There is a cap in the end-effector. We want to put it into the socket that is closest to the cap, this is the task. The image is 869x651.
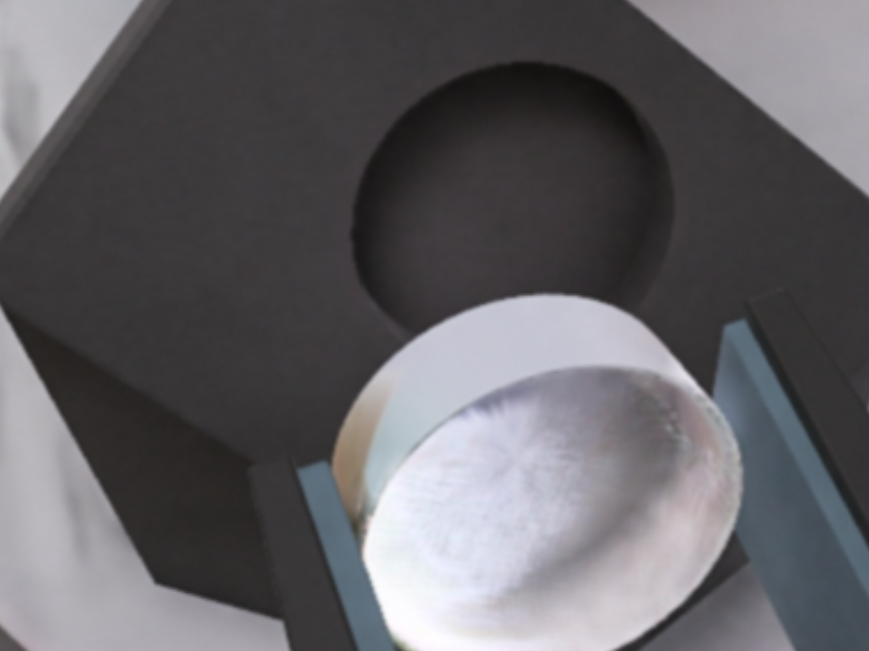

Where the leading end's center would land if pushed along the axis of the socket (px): (437, 314)

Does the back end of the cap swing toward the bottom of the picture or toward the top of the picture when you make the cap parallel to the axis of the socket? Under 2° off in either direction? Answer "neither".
Up

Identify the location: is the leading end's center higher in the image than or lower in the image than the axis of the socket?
Lower

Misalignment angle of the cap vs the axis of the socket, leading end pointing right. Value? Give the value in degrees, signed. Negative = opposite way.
-6

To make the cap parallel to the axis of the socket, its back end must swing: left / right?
Left
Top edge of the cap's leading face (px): (529, 292)
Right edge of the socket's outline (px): (673, 218)
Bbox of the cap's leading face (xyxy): [331, 291, 681, 588]

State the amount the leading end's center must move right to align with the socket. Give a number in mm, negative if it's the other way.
9.2

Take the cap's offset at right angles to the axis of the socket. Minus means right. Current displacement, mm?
9.2 mm
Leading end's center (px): (508, 448)
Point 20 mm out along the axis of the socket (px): (556, 281)
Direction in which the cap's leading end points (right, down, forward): [-0.23, -0.55, 0.80]
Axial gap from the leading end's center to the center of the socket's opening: 38.1 mm
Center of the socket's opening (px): (514, 225)
